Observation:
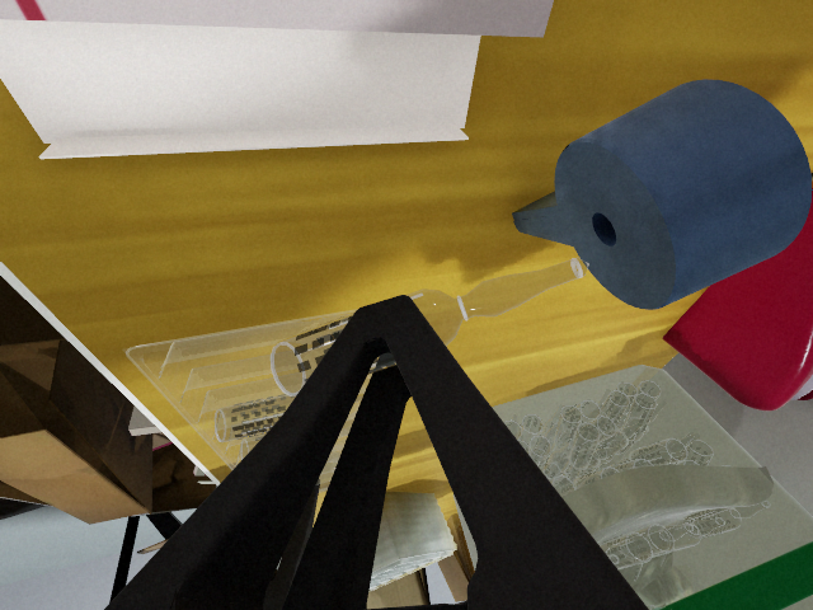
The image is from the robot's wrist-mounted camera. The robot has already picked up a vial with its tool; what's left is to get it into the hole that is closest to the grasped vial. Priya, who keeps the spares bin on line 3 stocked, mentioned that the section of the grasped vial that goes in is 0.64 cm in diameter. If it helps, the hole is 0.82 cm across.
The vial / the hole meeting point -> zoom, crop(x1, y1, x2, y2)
crop(460, 190, 670, 400)
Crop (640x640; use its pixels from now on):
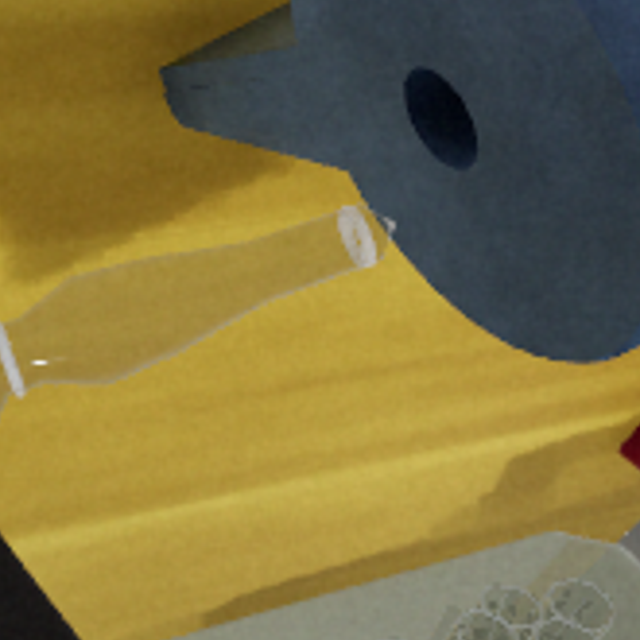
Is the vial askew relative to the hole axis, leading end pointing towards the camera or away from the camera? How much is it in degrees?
towards, 3 degrees
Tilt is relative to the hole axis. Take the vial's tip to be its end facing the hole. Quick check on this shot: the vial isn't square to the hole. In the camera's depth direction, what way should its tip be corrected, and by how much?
Away from the camera, 3°
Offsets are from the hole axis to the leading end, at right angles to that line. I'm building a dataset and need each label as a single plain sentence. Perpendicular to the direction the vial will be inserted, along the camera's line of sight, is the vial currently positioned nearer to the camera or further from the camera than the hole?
It is positioned further from the camera.
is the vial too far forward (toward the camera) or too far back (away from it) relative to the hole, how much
too far back, 7.1 mm
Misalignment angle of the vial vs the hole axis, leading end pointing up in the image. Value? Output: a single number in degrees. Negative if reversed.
-7
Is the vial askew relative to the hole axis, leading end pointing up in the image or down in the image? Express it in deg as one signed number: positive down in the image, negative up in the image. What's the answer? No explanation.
7
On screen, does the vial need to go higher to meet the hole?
Yes
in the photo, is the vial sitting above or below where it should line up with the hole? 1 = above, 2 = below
2
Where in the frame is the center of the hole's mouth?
(439, 119)
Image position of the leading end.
(395, 223)
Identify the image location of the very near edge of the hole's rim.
(464, 104)
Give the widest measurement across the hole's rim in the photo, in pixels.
113 px
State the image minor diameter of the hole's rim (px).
55 px
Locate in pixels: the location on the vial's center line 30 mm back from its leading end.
(30, 350)
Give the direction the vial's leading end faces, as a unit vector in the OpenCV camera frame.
[0.93, -0.33, -0.18]
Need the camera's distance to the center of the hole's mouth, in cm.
8.9 cm
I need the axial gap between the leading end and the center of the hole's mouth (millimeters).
3.4 mm
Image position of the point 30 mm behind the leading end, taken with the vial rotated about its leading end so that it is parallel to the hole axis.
(48, 391)
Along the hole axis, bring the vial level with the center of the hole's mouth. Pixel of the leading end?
(436, 203)
